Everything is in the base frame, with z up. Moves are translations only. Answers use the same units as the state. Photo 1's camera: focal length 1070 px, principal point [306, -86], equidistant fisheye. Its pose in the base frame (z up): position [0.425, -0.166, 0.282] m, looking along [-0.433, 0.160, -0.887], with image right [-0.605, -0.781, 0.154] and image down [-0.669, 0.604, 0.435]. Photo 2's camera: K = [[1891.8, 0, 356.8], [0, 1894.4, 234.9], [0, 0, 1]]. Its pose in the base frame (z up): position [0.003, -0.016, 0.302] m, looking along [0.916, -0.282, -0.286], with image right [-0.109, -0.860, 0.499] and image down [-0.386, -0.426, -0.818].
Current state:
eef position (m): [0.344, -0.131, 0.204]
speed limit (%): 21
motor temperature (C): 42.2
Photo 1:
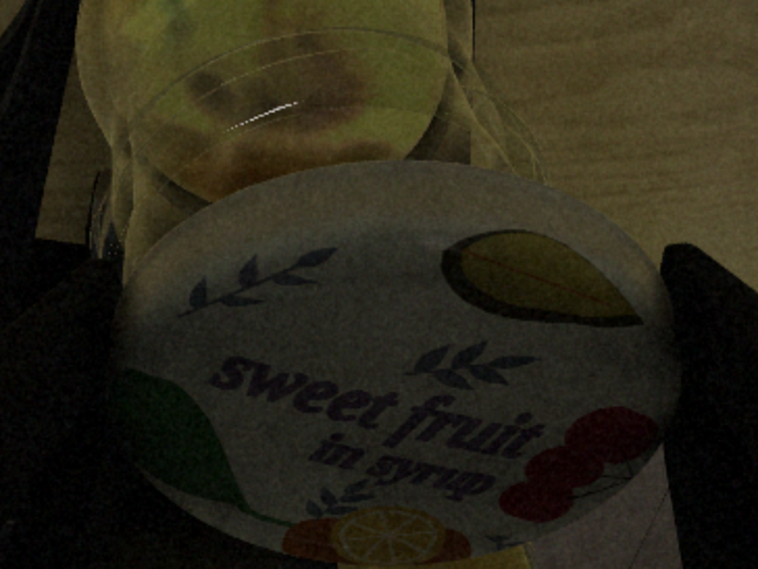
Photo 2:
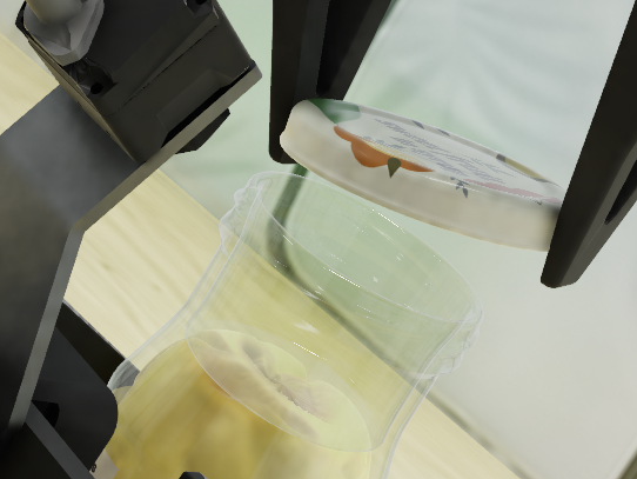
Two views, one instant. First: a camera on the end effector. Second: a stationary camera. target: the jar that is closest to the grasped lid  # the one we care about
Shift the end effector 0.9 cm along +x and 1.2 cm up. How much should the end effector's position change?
[0.009, 0.000, 0.012]
